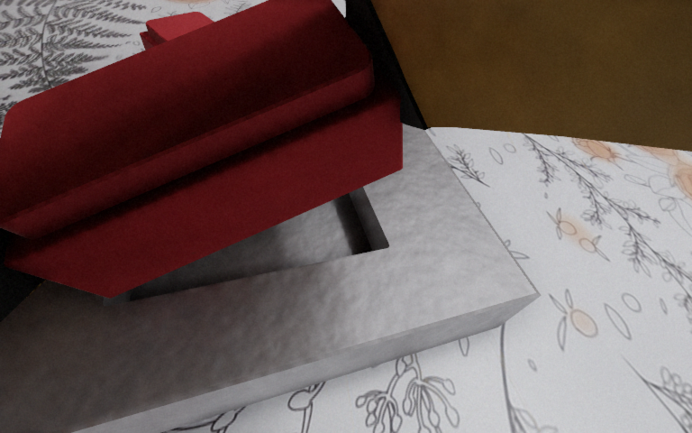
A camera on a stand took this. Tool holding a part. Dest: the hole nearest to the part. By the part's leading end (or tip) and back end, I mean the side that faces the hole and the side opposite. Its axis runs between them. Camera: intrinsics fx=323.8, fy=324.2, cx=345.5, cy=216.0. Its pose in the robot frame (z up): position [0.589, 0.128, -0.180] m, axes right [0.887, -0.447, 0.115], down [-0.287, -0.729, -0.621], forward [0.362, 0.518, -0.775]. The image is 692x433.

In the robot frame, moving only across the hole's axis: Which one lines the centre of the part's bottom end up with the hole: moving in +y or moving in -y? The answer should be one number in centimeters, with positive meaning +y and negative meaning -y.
-0.03

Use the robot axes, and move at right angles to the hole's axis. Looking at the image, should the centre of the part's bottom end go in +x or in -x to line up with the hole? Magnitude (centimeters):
+x, 0.09 cm

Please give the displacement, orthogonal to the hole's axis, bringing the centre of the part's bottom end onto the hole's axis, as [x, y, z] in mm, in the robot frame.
[0.9, -0.3, 0.0]

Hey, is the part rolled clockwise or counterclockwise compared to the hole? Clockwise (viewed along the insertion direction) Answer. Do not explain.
Counterclockwise

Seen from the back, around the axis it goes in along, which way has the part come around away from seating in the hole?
Counterclockwise

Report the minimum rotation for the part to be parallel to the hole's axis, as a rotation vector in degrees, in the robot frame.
[-3, 19, 0]

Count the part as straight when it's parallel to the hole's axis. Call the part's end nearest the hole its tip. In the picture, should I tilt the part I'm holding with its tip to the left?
Yes

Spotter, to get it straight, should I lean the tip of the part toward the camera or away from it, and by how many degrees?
Toward the camera, 6°
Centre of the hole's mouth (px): x=253, y=219
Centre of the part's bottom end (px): x=242, y=174
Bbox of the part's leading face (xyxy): [105, 77, 404, 300]
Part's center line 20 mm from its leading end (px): x=190, y=106
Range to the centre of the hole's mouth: 8.8 cm
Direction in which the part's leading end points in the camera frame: [0.16, 0.46, 0.87]
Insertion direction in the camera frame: [-0.12, 0.62, 0.78]
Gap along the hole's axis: 1.61 cm
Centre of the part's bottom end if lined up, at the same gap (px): x=246, y=174
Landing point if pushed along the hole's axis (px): x=250, y=219
